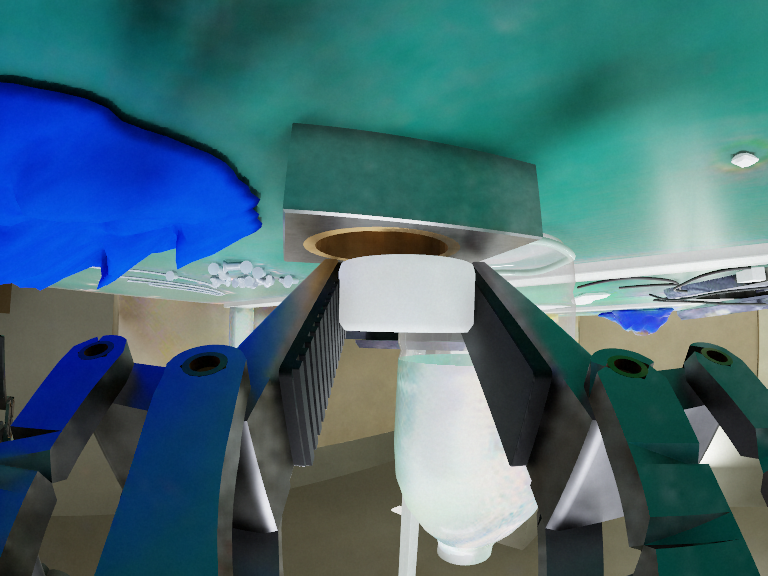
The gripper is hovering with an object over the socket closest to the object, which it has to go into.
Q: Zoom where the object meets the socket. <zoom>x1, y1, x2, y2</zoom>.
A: <zoom>260, 120, 600, 460</zoom>
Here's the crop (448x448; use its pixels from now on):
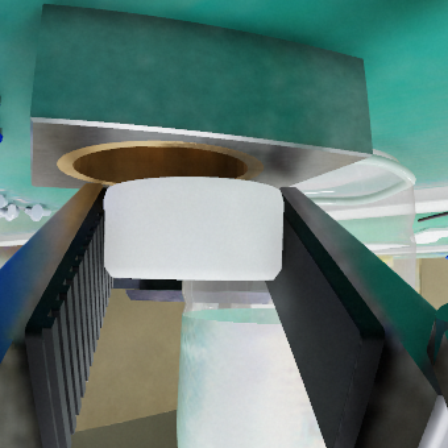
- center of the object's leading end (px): x=193, y=193
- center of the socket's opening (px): x=160, y=169
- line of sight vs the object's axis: 81°
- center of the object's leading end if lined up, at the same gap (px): x=159, y=196
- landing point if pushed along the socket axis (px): x=194, y=166
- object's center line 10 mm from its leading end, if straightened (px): x=193, y=243
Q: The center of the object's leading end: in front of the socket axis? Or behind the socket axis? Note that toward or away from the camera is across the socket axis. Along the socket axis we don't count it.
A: in front
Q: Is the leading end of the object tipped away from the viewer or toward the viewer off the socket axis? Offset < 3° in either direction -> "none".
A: none
